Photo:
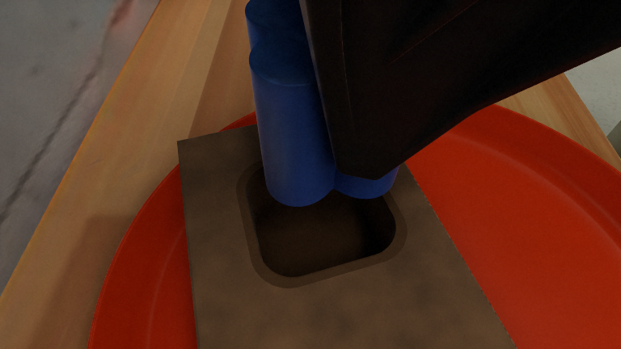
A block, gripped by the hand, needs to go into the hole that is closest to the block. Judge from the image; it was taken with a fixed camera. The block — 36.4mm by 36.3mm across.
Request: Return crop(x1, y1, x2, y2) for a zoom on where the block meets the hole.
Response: crop(150, 20, 460, 330)
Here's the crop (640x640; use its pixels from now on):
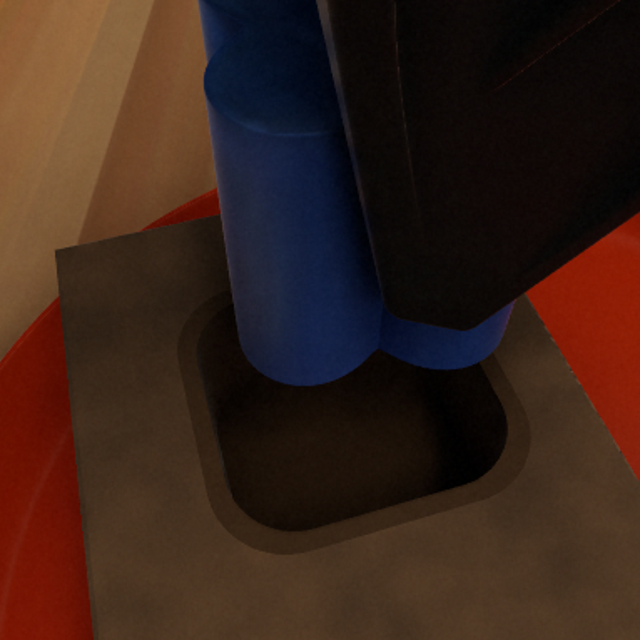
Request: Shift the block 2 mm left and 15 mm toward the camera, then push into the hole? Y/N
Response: No. Twist the block 8.6 degrees counterclockwise, as seen from its upper end. Then make that move, and slide it straight in.
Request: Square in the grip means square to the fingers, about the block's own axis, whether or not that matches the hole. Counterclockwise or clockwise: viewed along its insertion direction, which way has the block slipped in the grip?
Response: It has slipped clockwise in the grip.
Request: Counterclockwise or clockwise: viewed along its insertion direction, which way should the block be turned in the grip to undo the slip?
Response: It should be turned counterclockwise in the grip.
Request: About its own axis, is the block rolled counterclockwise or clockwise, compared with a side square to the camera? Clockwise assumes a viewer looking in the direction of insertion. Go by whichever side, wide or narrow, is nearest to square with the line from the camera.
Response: counterclockwise
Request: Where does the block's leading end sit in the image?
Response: (361, 272)
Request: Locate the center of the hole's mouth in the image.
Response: (345, 383)
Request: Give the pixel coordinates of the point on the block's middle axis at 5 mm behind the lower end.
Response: (362, 248)
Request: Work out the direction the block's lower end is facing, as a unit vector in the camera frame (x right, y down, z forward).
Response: [-0.01, 0.61, 0.79]
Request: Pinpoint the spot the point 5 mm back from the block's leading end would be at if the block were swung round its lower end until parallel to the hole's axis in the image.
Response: (361, 247)
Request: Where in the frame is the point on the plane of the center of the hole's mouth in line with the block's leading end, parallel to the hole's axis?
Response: (360, 296)
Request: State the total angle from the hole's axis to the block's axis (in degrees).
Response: 1.8 degrees
